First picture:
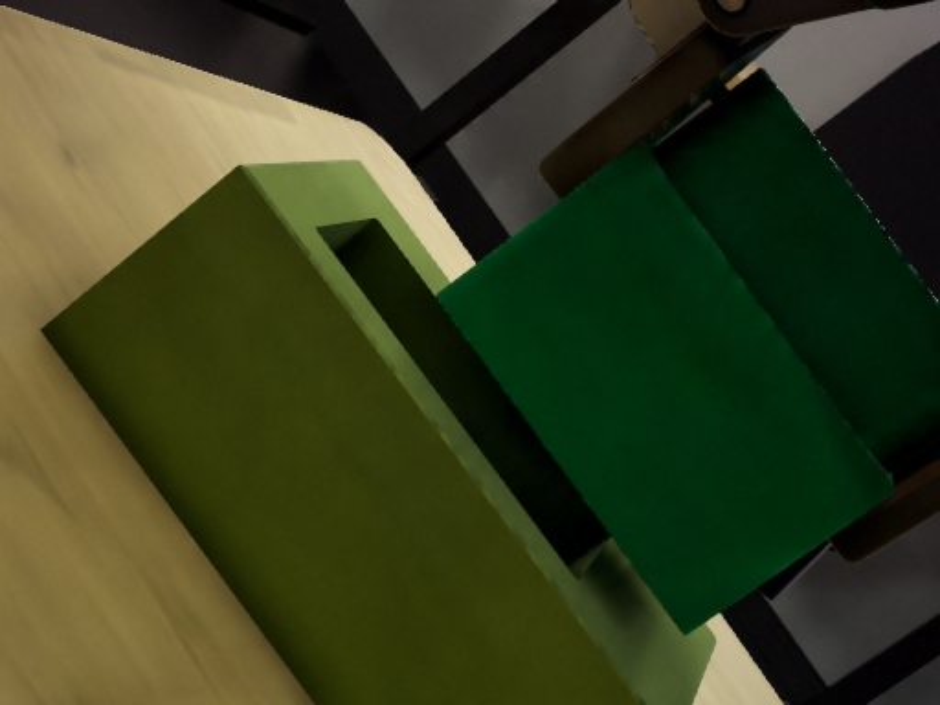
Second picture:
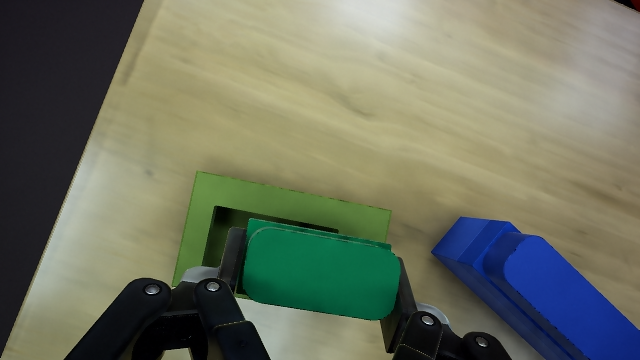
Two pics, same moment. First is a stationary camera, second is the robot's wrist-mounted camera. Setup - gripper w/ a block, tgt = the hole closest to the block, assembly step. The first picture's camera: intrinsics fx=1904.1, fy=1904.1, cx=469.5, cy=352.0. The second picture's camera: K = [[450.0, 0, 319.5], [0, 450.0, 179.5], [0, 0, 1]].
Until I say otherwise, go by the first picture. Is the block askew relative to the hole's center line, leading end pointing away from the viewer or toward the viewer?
Toward

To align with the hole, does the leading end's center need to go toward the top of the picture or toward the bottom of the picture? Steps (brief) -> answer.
Leading end at (573,450), hole at (471,388)
Gap along the axis ≈ 7.4 mm
Pushed straight in, it lands at (536,477)
Its miss has a component of 110.3 px toward the bottom of the picture
Scale that way ≈ 6.36 px/mm
Offset = 110.3 / 6.36 = 17.3 mm
So: Up

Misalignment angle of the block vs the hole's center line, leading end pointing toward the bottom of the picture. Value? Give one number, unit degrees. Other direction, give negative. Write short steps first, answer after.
Leading end at (573,450)
50 mm back along its center line: (837,260)
If it were straight, that would be at (834,257)
The difference has a component of 3.7 px toward the bottom of the picture
At about 6.68 px/mm, that's 3.7 / 6.68 = 0.6 mm
Its tail end leans asin(0.6 / 50) = 1° that way, so its leading end points toward the top of the picture
So: -1
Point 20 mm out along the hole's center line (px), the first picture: (570,313)
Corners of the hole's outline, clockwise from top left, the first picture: (314,227), (376,217), (613,534), (577,581)
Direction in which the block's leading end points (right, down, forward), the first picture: [-0.78, 0.58, 0.21]
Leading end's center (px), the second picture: (305,259)
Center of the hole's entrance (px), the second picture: (271,249)
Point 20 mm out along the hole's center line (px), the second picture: (272,254)
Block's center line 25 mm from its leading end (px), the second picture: (311,264)
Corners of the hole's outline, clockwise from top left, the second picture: (214,204), (339,229), (326,293), (200,271)
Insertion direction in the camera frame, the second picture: [-0.14, 0.03, 0.99]
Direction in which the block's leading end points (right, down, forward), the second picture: [-0.15, 0.07, 0.99]
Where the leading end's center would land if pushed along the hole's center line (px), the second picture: (303,257)
